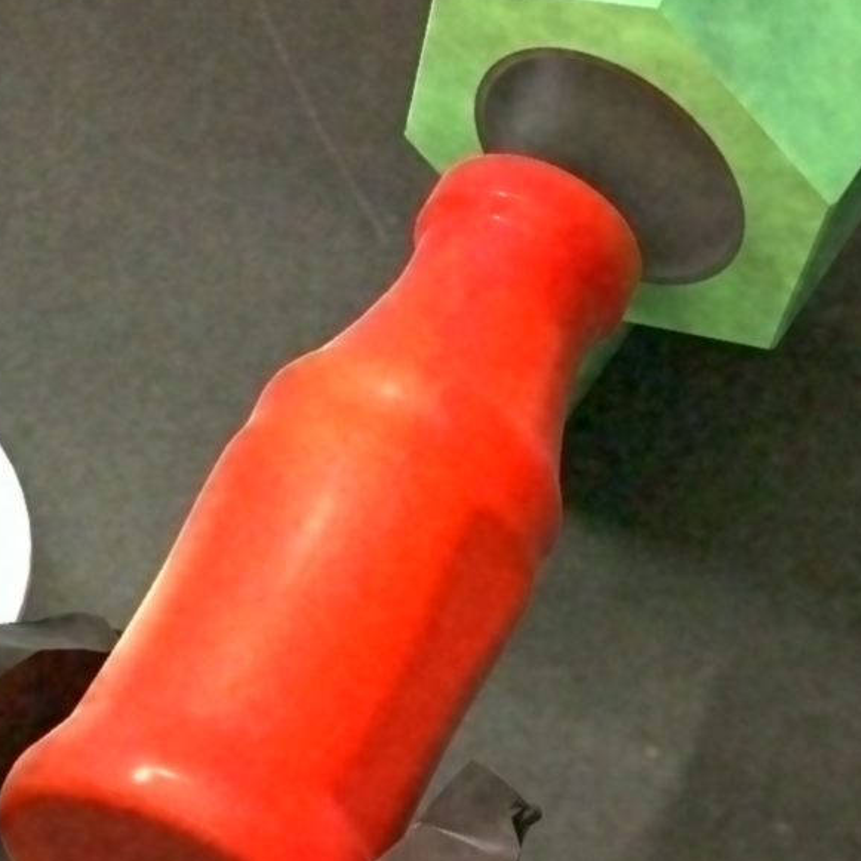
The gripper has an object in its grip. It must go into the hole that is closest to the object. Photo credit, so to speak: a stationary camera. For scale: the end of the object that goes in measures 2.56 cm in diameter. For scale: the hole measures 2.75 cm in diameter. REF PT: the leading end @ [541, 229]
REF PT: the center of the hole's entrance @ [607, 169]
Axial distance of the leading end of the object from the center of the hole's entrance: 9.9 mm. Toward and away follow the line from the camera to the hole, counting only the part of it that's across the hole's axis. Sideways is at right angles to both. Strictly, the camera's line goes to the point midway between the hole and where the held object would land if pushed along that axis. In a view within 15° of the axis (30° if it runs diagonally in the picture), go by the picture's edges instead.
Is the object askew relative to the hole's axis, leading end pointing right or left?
left

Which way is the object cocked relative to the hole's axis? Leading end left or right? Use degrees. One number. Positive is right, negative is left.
-6.7

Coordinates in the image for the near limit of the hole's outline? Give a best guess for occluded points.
[661, 99]

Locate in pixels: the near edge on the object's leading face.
[583, 173]

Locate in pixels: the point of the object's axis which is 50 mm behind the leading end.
[309, 646]

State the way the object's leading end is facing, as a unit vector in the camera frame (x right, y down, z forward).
[0.39, -0.71, 0.58]

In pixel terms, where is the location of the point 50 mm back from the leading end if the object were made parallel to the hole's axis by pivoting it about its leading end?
[244, 616]

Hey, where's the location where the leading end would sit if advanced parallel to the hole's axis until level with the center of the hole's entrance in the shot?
[593, 162]

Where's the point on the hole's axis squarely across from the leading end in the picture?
[555, 237]
